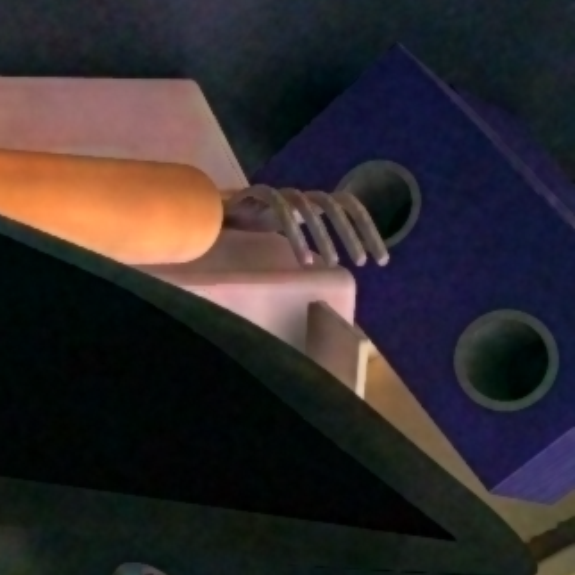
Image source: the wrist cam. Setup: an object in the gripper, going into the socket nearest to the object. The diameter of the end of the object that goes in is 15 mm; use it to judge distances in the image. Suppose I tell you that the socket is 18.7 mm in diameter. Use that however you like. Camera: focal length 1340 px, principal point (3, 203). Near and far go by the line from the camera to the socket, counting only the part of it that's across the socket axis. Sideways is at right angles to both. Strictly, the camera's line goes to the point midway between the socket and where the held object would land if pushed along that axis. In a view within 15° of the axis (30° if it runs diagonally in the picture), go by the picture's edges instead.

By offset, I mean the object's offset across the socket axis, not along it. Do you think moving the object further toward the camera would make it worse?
No

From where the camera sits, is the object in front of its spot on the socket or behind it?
behind

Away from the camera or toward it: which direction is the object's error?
Away from the camera.

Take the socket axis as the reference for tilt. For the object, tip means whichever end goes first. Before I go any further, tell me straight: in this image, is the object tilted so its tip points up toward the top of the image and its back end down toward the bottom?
Yes

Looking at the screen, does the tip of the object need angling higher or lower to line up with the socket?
Lower
